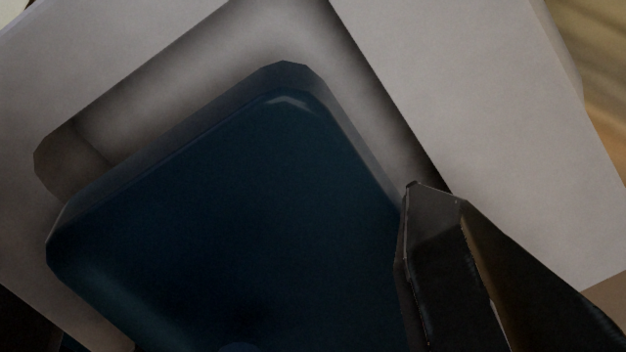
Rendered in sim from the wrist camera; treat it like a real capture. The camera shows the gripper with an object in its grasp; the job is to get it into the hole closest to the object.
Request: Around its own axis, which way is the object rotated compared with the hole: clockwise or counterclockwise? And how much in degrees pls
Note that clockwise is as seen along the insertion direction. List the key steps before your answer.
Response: Across its leading end, its midline runs from (176, 327) to (407, 195)
Matched to the hole, that would run from (177, 328) to (406, 193)
So it's rolled about 1° clockwise
Final answer: clockwise, 1°
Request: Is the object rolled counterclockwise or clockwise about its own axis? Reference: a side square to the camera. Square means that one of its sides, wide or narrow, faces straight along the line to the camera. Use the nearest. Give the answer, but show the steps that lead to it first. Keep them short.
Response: Across its leading end, its midline runs from (176, 327) to (407, 195)
Square to the camera, that would run from (142, 269) to (425, 261)
So it's rolled about 35° counterclockwise
Final answer: counterclockwise
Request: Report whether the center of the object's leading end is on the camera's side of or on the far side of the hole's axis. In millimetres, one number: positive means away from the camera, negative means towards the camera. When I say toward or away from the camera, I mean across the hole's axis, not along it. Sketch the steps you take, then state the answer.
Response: Leading end at (285, 265), hole at (283, 217)
Gap along the axis ≈ 2.6 mm
Pushed straight in, it lands at (285, 255)
Its miss has a component of 37.3 px away from the camera
Scale that way ≈ 4.83 px/mm
Offset = 37.3 / 4.83 = 7.7 mm
Final answer: 7.7
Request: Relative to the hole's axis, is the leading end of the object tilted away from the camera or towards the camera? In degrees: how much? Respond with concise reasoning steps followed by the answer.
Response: Leading end at (285, 265)
10 mm back along its center line: (286, 307)
If it were straight, that would be at (285, 308)
The difference has a component of 1.2 px towards the camera
At about 4.87 px/mm, that's 1.2 / 4.87 = 0.2 mm
Its tail end leans asin(0.2 / 10) = 1° that way, so its leading end points away from the camera
Final answer: away, 1°
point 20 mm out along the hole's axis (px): (284, 306)
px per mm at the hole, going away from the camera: 5.0
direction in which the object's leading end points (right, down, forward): [-0.05, -0.51, 0.86]
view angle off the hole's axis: 36°
